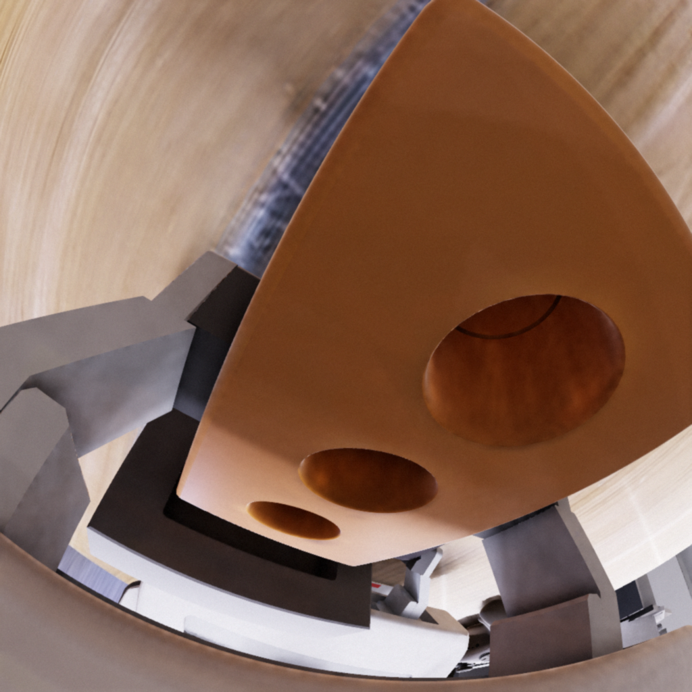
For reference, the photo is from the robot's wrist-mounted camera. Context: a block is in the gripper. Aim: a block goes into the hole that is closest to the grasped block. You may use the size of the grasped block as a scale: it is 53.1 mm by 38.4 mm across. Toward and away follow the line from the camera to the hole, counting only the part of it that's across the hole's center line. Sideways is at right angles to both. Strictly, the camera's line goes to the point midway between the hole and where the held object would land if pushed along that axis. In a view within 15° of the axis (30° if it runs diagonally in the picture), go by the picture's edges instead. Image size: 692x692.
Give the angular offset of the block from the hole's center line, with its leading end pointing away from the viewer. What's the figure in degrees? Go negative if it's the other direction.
11.2
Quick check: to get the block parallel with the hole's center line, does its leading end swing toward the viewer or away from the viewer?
toward
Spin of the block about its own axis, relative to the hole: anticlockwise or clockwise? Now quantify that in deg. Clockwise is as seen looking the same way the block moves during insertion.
1.0° clockwise
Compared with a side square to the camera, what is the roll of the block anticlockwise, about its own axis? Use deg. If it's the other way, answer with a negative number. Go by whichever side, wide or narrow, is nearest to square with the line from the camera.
29.3
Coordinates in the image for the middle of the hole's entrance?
(266, 498)
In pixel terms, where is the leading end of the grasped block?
(287, 477)
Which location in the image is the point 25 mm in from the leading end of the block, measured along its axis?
(326, 445)
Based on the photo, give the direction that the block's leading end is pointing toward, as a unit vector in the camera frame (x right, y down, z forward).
[-0.49, 0.59, 0.64]
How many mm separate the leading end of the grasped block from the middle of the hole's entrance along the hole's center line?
14.8 mm
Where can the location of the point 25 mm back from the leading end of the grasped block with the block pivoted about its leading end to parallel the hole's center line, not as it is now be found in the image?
(333, 430)
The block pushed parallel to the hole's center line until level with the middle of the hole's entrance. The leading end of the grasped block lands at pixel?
(267, 498)
